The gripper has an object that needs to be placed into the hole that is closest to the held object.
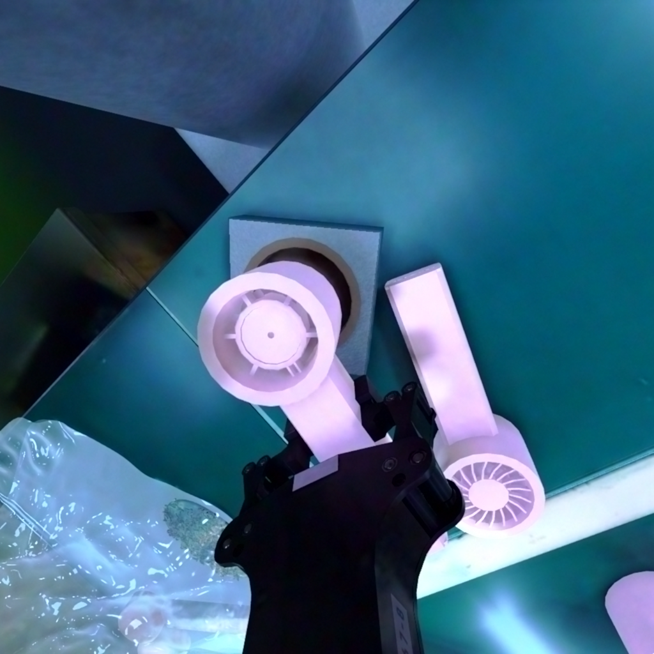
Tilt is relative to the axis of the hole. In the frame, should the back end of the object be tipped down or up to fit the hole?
down
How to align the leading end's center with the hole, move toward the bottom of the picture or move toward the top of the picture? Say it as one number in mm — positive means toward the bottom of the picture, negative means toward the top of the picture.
-1.1
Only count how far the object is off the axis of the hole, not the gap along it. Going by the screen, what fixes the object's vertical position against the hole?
Bring it higher
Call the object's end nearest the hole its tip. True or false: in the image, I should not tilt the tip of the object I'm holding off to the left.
True
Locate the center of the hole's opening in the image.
[298, 301]
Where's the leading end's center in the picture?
[287, 315]
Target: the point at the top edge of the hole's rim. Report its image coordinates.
[297, 247]
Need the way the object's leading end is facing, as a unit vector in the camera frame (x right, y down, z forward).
[0.11, -0.27, 0.96]
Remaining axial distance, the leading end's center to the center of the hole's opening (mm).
26.2 mm
